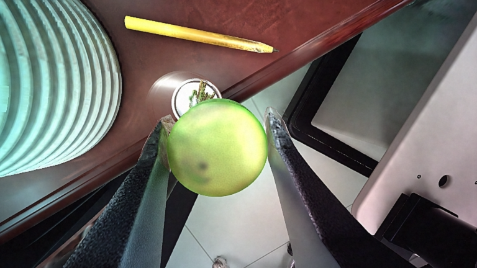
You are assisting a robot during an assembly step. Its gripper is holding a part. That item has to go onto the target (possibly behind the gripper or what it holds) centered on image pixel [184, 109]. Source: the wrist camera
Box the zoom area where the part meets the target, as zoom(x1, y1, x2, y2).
zoom(100, 0, 330, 230)
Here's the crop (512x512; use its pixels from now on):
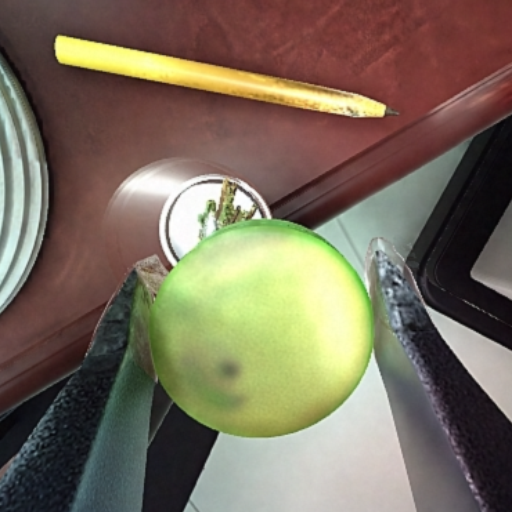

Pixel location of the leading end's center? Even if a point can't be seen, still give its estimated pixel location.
[265, 316]

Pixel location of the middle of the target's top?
[188, 243]

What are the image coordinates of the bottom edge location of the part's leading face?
[266, 403]

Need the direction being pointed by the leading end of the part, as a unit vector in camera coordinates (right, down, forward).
[-0.12, -0.26, 0.96]

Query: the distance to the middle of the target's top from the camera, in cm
12.3 cm

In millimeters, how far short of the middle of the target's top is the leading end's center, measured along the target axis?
Can't tell exactly from nearly end-on: roughly 8 to 22 mm. A look from the side would settle it.

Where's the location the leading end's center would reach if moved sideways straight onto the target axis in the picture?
[182, 247]

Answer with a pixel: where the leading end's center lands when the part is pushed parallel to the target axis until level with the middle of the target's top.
[264, 307]

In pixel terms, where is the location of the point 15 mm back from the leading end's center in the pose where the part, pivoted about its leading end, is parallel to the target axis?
[266, 332]

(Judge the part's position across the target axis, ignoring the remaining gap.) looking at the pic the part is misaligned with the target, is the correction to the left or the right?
to the left

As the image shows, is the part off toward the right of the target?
Yes

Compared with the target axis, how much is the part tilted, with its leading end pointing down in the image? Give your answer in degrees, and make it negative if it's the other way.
-4

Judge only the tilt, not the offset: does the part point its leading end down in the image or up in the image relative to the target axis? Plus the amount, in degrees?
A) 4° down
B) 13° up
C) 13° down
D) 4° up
D

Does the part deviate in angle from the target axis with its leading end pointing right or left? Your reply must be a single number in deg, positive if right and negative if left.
0

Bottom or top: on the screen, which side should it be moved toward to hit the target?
top
